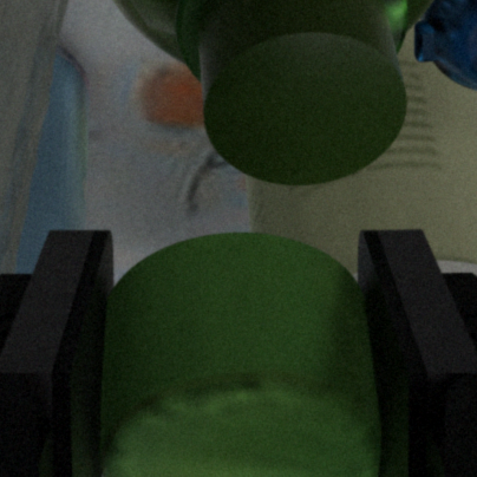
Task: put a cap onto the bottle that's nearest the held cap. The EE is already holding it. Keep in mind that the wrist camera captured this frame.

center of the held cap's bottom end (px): (234, 319)
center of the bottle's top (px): (305, 112)
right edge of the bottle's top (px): (407, 101)
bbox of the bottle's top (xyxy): [203, 32, 406, 185]
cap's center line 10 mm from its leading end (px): (239, 399)
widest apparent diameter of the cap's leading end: 263 px
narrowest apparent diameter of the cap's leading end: 168 px
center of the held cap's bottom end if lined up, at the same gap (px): (332, 293)
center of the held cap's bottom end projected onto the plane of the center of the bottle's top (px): (221, 137)
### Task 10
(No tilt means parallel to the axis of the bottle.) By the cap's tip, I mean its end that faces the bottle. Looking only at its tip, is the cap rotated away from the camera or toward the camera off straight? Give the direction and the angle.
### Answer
Toward the camera, 2°
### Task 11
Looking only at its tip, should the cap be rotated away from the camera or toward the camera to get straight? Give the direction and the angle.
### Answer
Away from the camera, 2°
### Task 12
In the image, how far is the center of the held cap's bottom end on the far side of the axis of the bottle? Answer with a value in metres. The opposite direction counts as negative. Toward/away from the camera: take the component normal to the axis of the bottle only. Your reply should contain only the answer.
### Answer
0.0027
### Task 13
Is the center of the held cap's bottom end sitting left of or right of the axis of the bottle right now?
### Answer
left
